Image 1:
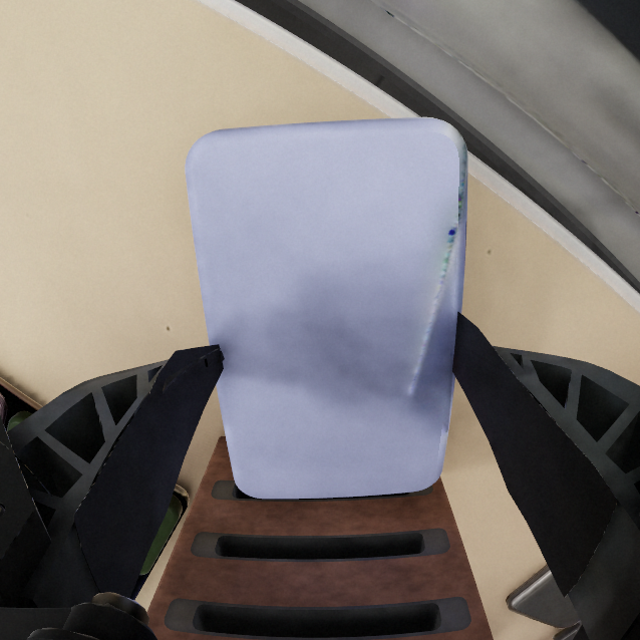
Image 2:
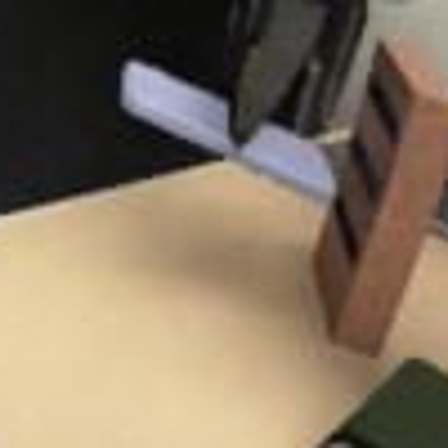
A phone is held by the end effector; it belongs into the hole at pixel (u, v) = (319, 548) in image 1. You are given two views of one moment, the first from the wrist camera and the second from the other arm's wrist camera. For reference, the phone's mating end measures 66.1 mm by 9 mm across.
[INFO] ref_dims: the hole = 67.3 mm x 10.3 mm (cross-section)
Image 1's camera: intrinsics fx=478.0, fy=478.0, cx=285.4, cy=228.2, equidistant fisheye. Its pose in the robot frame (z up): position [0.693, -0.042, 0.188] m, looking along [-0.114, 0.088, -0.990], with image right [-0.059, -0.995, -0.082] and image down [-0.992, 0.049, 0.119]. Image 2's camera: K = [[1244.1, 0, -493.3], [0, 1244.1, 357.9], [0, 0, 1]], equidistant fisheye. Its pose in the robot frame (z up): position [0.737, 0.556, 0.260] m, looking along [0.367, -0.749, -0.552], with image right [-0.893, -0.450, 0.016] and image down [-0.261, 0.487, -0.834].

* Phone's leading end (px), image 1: (338, 490)
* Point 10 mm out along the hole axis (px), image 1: (318, 526)
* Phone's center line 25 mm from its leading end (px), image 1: (337, 435)
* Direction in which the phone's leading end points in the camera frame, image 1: [0.07, 0.96, 0.28]
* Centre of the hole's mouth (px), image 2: (364, 167)
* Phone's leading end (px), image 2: (328, 178)
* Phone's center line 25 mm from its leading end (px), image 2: (285, 157)
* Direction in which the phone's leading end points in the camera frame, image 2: [0.88, 0.40, -0.27]
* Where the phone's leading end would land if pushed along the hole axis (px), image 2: (355, 186)
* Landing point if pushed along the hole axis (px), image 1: (338, 523)

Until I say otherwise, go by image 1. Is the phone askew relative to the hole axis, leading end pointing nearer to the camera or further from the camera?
Further

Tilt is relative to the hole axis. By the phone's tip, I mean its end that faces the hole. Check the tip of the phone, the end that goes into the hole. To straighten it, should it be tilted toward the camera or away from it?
Toward the camera

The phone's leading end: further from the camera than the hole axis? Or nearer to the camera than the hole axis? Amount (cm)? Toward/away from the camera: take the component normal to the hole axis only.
1.25 cm further

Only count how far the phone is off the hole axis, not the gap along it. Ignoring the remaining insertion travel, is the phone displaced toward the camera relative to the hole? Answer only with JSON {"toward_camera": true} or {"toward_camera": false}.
{"toward_camera": false}

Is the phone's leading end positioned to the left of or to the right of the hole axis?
Right

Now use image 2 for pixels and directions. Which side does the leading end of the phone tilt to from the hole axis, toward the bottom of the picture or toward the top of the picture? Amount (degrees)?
9° down

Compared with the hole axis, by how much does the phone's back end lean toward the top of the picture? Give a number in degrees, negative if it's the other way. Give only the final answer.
+9

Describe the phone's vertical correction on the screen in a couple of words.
Move it up

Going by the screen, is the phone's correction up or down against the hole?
The correction is up on the screen.
